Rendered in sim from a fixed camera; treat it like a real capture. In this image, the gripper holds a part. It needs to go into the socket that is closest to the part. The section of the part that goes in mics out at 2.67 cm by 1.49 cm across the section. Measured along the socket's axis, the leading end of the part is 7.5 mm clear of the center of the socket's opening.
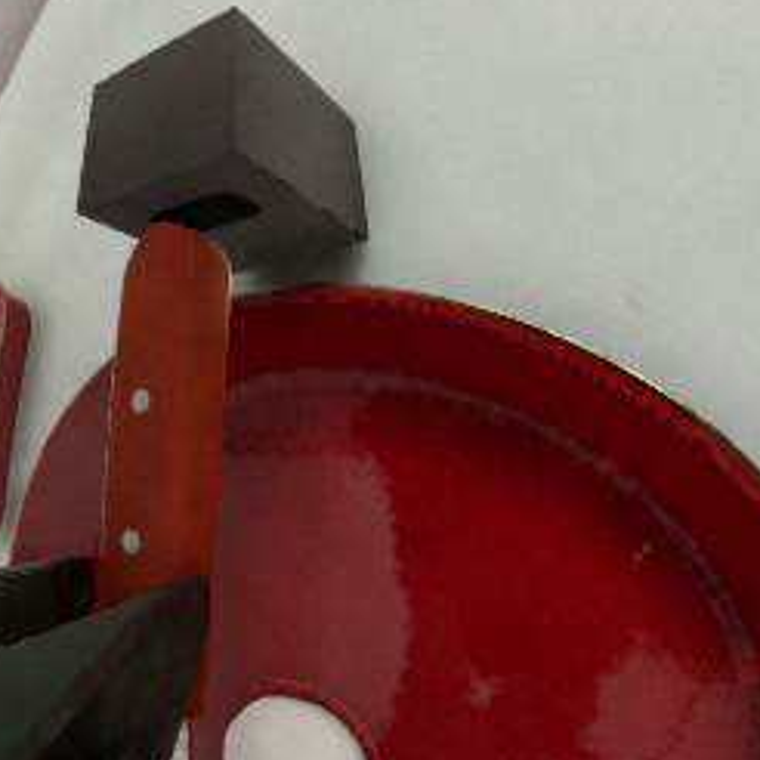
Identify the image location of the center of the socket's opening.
(204, 215)
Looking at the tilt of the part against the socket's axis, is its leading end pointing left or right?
right
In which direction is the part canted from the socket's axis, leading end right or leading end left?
right
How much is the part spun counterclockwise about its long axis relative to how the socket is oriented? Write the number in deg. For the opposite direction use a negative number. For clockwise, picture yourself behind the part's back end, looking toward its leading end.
0
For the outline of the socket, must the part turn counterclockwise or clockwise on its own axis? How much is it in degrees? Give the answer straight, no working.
0 degrees
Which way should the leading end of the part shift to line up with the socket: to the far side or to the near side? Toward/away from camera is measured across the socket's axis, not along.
far side
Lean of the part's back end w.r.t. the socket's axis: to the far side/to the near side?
near side
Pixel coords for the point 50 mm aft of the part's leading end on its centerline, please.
(162, 438)
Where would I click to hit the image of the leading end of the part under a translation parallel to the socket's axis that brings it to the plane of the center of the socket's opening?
(180, 206)
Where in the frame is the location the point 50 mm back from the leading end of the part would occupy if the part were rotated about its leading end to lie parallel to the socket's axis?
(175, 439)
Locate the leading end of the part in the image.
(179, 234)
